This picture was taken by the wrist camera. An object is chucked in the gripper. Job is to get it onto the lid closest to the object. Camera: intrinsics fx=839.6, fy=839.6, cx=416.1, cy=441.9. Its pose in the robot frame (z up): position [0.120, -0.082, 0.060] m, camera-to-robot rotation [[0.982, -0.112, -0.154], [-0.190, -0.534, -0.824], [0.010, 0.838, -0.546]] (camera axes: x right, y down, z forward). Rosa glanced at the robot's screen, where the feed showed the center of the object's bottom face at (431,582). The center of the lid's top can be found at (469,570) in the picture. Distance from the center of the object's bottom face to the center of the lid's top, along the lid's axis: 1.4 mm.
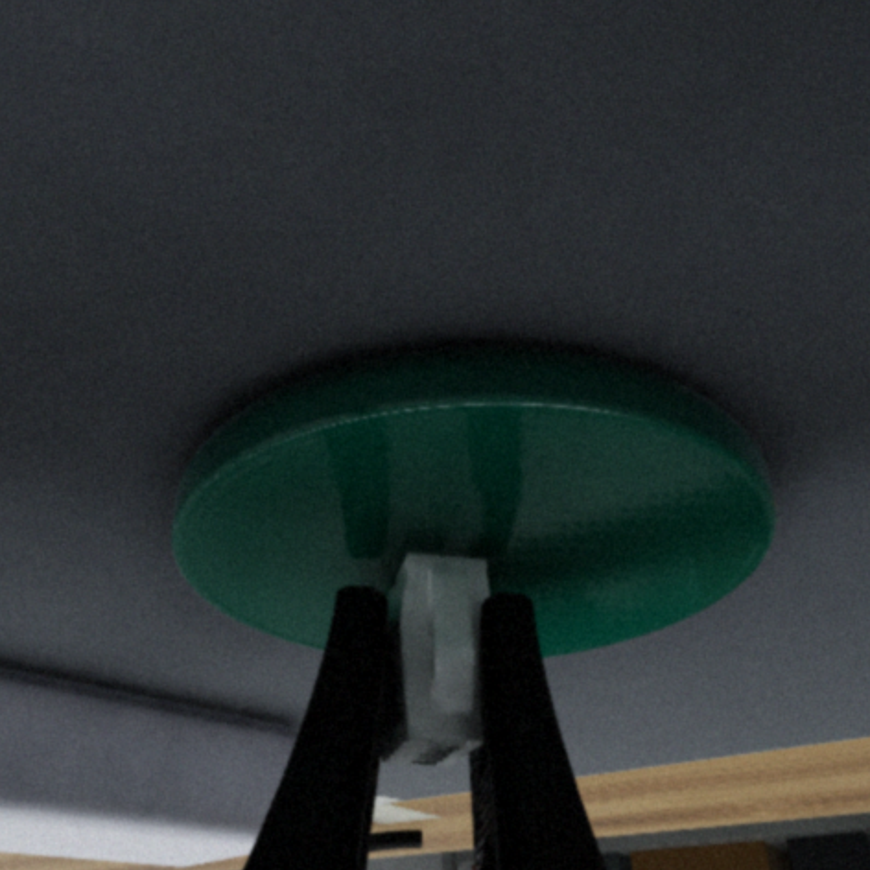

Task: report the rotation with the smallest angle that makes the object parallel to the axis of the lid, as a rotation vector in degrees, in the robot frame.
[-5, 1, 0]

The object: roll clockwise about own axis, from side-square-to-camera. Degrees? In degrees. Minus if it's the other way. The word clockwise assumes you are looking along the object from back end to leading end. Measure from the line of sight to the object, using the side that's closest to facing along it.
11.7

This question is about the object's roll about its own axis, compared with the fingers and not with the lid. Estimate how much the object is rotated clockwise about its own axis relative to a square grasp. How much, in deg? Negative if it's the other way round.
9.0

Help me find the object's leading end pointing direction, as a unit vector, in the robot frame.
[0.01, 0.08, -1.00]

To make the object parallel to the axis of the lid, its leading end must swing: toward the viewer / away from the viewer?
away

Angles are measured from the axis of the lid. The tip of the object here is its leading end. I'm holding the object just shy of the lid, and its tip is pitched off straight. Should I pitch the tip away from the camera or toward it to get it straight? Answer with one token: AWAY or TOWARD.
AWAY

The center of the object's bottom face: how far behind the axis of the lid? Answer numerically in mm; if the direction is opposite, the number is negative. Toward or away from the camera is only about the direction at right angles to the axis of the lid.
0.5

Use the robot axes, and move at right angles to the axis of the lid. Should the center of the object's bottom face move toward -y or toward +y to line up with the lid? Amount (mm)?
-y, 0.3 mm

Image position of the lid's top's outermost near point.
(472,399)

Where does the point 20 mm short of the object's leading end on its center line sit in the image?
(434,722)

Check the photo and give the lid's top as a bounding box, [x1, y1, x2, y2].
[170, 399, 776, 665]

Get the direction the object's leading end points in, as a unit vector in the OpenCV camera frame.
[-0.01, -0.88, 0.48]

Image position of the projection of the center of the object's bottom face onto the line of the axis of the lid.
(470,579)

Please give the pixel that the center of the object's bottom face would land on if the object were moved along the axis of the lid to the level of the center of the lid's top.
(430,573)

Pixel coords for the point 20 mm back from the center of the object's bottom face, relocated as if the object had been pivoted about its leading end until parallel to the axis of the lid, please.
(433,719)
